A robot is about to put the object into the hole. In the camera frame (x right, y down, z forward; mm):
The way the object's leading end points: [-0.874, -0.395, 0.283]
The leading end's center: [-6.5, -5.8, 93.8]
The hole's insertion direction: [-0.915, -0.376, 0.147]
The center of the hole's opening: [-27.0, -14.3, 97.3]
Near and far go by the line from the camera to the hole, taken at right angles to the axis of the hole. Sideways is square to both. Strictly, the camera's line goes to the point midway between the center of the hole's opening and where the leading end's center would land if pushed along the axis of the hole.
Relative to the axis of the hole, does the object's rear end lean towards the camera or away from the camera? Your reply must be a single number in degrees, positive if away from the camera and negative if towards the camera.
-8.0
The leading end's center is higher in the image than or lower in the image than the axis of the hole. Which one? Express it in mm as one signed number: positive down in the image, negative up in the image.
0
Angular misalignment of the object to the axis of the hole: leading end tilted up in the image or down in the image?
Up
